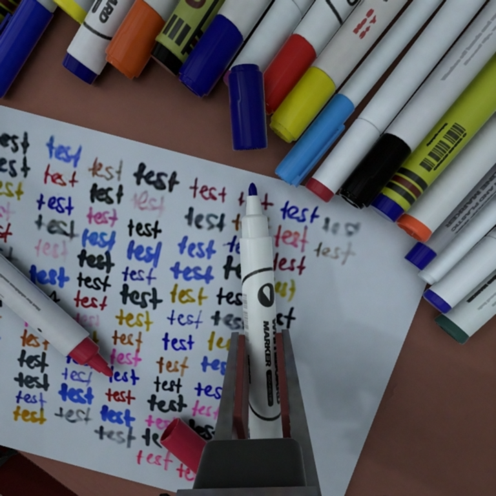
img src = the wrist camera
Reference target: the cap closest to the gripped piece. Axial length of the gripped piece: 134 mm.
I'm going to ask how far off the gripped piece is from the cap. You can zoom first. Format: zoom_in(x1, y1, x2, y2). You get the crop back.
zoom_in(190, 140, 330, 280)
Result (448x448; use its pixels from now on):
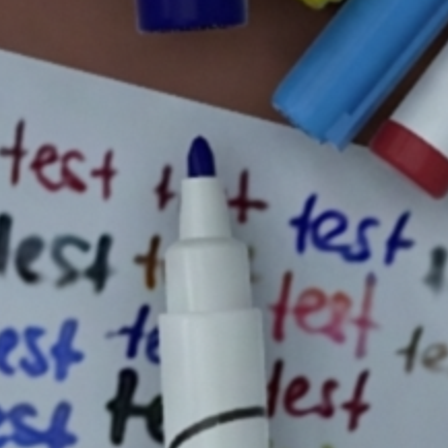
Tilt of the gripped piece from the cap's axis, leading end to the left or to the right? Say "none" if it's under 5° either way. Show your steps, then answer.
Leading end at (199, 134)
30 mm back along its center line: (210, 331)
If it were straight, that would be at (211, 325)
The difference has a component of 1.4 px to the left
At about 6.4 px/mm, that's 1.4 / 6.4 = 0.2 mm
Its rear end leans asin(0.2 / 30) = 0° that way
So: none
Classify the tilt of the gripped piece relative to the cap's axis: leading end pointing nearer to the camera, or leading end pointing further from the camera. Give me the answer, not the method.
further
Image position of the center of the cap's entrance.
(192, 29)
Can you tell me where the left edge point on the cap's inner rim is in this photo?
(146, 32)
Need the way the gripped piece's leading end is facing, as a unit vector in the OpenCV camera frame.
[-0.06, -1.00, -0.03]
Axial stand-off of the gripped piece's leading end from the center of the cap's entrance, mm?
15.3 mm
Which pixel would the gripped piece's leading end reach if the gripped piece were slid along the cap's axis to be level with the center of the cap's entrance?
(192, 29)
